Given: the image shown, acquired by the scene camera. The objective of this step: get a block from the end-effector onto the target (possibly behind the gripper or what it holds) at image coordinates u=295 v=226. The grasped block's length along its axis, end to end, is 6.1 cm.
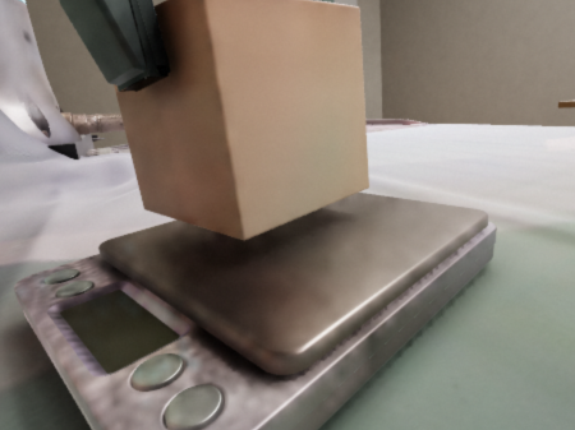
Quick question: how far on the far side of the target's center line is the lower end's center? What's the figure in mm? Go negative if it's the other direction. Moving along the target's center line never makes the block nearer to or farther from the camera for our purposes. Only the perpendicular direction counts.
+12

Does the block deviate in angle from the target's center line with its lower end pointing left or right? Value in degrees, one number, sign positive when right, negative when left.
+1

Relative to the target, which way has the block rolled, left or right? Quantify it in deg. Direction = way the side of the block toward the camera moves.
2° right

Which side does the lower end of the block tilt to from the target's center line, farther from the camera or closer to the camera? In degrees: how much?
1° farther

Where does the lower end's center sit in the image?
[258, 199]

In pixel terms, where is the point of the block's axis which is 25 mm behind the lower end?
[248, 131]

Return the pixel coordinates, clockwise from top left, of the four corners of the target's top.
[90, 242], [299, 183], [495, 210], [283, 365]

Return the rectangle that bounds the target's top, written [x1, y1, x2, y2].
[90, 183, 495, 365]

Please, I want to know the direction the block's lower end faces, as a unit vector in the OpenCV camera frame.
[0.08, 0.95, 0.30]

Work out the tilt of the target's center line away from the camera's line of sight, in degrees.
71

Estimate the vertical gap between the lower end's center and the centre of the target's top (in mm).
8

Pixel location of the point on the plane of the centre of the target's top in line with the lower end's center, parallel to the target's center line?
[260, 220]
